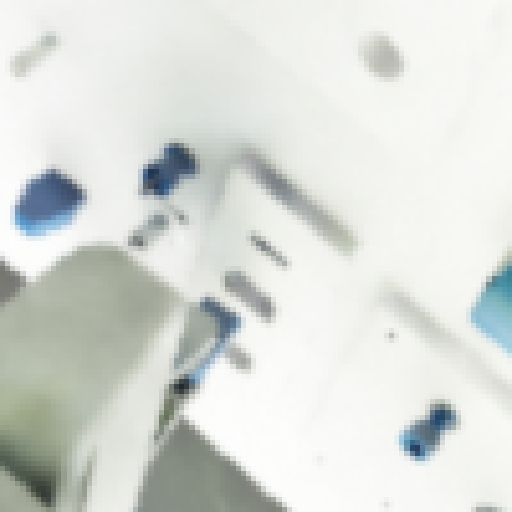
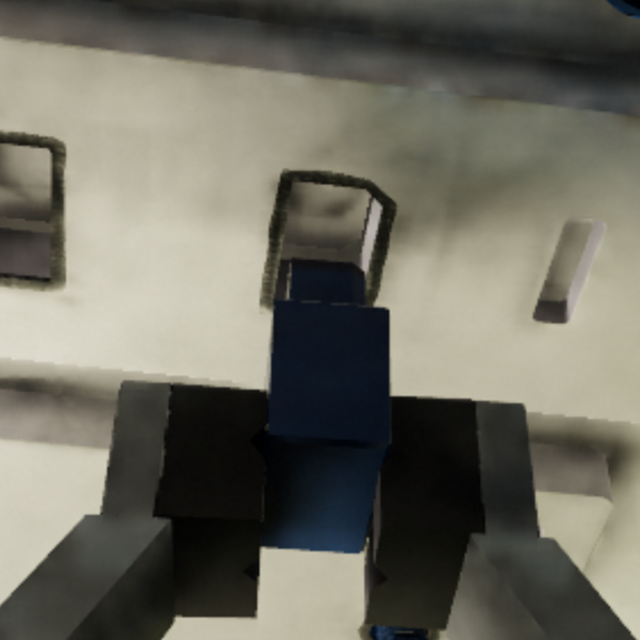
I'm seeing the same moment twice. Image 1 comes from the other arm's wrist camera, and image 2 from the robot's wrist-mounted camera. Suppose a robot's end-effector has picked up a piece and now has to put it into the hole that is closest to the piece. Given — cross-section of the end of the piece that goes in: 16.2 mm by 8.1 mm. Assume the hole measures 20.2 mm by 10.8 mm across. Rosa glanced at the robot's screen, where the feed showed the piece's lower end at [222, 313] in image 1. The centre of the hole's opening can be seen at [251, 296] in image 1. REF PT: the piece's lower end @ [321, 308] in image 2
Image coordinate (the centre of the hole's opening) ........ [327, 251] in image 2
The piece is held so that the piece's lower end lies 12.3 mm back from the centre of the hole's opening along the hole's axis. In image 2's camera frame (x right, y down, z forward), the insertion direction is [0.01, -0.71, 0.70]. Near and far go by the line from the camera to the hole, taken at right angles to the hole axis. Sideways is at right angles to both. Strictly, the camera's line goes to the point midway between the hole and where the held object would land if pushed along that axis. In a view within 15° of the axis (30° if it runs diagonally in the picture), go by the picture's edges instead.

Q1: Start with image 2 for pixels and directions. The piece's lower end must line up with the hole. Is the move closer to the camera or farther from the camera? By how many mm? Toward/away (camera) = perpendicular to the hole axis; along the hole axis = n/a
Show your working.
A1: Image 2: leading end at [321, 308], hole at [327, 251]
Image 1: leading end at [222, 313], hole at [251, 296]
Let g be the gap along the axis, d the offset away from image 2's camera, and s the offset to the right in image 2
s ≈ -0.5 mm
In image 2 it looks 6.4 mm out along the axis: 0.68 g + 0.74 d = 6.4
In image 1 it looks 11.2 mm out along the axis: 0.85 g - 0.19 d - 0.5 s = 11.2
Solving: g = 12.3 mm, d = -2.6 mm
Final answer: 2.6 mm farther
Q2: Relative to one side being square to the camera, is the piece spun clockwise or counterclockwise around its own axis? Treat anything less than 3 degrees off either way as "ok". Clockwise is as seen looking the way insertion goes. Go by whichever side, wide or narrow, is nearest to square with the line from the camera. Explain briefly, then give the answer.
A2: Across its leading end, its midline runs from [285, 305] to [358, 311]
Square to the camera, that would run from [284, 307] to [358, 309]
So it's rolled about 5° clockwise
Final answer: Clockwise
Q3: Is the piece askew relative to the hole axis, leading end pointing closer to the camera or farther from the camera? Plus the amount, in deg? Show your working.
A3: Leading end at [321, 308]
20 mm back along its center line: [317, 461]
If it were straight, that would be at [319, 449]
The difference has a component of 13.1 px farther from the camera
At about 6.28 px/mm, that's 13.1 / 6.28 = 2.1 mm
Its back end leans asin(2.1 / 20) = 6° that way, so its leading end points closer to the camera
Final answer: 6 degrees closer
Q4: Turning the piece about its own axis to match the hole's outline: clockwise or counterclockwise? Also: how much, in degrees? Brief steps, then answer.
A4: Across its leading end, its midline runs from [285, 305] to [358, 311]
Matched to the hole, that would run from [285, 305] to [358, 312]
So it's rolled about 2° counterclockwise
Final answer: 2 degrees clockwise
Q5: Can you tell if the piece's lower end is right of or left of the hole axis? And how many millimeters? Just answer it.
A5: 0.5 mm left
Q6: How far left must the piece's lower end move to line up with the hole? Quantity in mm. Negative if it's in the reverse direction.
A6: -0.5
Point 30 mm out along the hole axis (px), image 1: [196, 346]
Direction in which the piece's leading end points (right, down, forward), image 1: [0.61, -0.67, 0.42]
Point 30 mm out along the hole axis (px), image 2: [324, 448]
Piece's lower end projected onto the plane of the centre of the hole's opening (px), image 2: [323, 234]
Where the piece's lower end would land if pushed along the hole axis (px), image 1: [245, 293]
